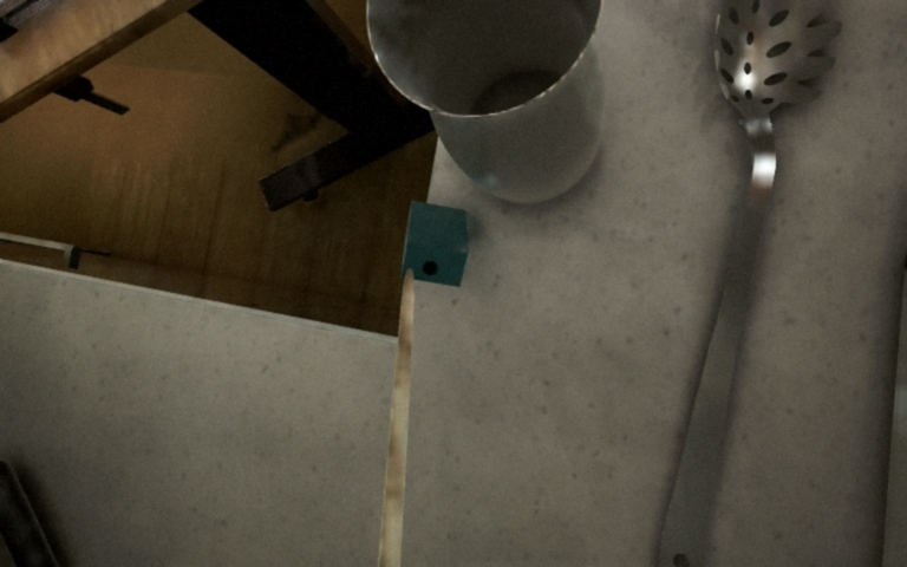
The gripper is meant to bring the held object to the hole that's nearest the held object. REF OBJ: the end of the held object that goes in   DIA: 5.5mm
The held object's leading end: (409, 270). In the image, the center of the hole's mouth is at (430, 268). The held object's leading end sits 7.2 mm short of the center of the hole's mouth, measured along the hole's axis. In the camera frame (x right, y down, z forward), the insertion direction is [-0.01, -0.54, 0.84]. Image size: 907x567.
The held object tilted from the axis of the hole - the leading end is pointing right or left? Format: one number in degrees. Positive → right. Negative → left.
-1
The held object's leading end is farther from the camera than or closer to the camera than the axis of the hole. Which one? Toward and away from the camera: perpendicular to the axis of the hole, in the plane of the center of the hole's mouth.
Closer
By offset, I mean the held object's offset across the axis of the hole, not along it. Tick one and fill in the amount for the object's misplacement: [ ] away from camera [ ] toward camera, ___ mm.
Toward camera, 2.5 mm
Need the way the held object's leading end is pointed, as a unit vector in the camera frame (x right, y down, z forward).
[-0.02, -0.54, 0.84]
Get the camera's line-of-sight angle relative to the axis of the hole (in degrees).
31 degrees
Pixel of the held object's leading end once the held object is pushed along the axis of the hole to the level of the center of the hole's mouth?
(410, 262)
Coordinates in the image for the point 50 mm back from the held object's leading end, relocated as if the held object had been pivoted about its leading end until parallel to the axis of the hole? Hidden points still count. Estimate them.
(403, 334)
